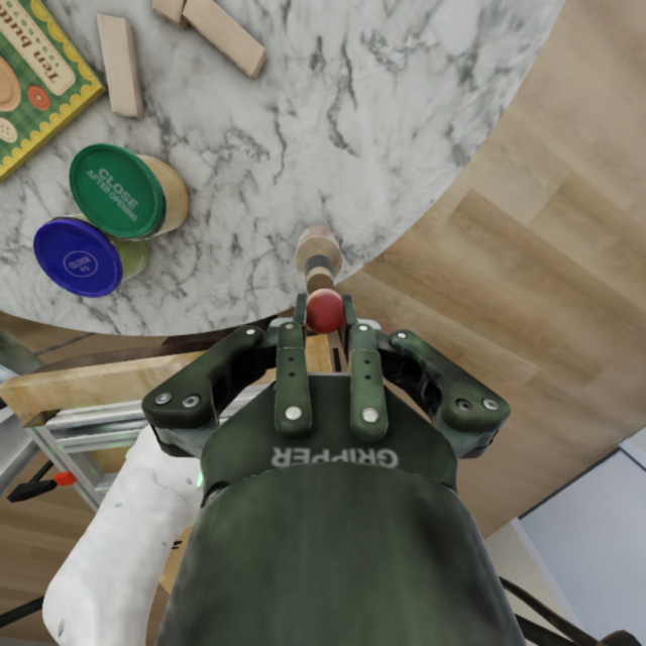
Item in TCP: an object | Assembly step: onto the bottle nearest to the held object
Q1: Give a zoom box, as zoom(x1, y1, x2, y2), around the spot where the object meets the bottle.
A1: zoom(240, 230, 350, 340)
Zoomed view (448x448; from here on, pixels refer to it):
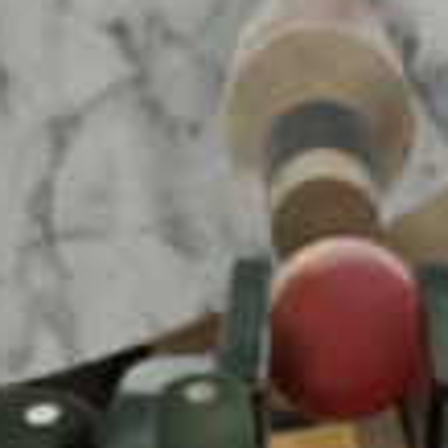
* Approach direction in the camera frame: [-0.03, -0.45, 0.89]

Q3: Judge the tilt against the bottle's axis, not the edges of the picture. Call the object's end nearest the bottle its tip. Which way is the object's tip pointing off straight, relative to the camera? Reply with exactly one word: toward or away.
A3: away
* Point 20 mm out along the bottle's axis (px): x=328, y=269
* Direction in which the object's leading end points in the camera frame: [-0.04, -0.30, 0.95]
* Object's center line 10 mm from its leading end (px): x=345, y=329
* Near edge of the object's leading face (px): x=336, y=237
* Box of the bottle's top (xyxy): [270, 177, 381, 283]
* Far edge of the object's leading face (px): x=348, y=387

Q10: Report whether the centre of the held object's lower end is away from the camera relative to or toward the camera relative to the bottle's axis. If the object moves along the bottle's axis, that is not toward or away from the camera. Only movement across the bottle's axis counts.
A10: Away

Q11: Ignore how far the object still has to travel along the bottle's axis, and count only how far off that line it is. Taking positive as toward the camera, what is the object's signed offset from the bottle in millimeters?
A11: -2.4 mm
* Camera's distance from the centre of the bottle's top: 21.8 cm
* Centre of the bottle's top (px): x=325, y=231
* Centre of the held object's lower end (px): x=342, y=314
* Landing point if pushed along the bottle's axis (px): x=336, y=242

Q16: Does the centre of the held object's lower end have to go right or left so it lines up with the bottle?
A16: Left

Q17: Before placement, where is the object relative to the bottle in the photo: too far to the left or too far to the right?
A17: It's too far to the right.
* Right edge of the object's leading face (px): x=419, y=307
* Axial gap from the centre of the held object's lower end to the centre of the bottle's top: 34.4 mm
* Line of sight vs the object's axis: 14 degrees
